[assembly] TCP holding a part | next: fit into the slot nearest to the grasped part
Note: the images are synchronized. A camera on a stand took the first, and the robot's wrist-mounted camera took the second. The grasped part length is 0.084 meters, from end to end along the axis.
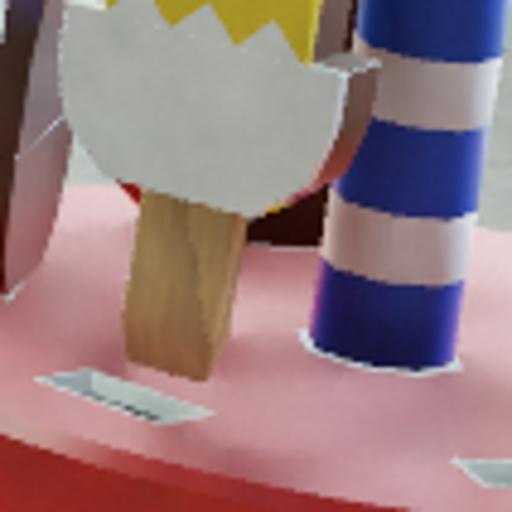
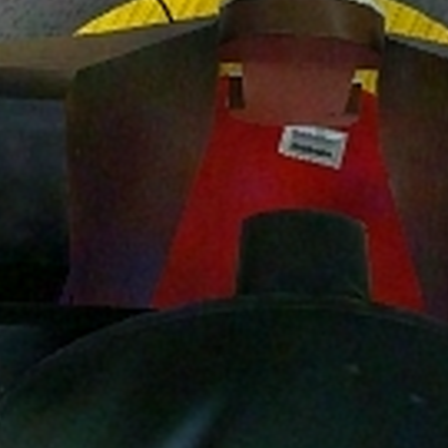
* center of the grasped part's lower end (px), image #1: [167, 372]
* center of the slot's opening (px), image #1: [124, 396]
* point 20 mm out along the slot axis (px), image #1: [160, 170]
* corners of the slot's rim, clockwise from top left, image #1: [49, 381], [92, 373], [200, 412], [157, 420]
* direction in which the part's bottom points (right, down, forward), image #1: [-0.15, 0.96, 0.23]
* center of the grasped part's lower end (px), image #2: [291, 123]
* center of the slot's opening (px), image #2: [313, 143]
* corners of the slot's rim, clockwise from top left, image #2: [290, 123], [341, 137], [335, 162], [284, 148]
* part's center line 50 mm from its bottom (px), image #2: [297, 66]
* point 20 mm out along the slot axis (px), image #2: [317, 126]
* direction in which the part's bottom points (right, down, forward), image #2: [-0.03, 0.29, 0.96]
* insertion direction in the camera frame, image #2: [-0.04, 0.29, 0.96]
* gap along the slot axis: 4.1 mm
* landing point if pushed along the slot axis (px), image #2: [291, 126]
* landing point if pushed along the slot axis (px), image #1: [160, 418]
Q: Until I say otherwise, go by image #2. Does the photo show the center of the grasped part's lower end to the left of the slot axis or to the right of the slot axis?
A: left
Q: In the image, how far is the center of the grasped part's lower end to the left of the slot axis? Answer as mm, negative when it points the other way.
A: 4.9
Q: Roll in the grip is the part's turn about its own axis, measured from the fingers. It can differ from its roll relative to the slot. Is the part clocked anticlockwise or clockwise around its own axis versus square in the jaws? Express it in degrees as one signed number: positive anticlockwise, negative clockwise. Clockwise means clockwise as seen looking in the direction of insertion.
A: 0
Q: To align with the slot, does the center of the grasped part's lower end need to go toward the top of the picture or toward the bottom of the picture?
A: down
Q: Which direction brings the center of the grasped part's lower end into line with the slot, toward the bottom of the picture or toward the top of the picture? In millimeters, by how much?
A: down, 3.7 mm
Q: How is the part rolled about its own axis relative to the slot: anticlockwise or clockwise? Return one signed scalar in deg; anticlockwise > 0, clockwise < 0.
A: 12
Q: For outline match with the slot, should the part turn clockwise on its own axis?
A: yes
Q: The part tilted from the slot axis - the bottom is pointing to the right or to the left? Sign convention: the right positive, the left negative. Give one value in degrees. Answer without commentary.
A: 1
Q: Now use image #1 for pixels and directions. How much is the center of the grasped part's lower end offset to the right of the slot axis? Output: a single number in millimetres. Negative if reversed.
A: 3.2
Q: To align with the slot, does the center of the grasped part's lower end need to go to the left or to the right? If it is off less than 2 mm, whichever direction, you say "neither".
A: left
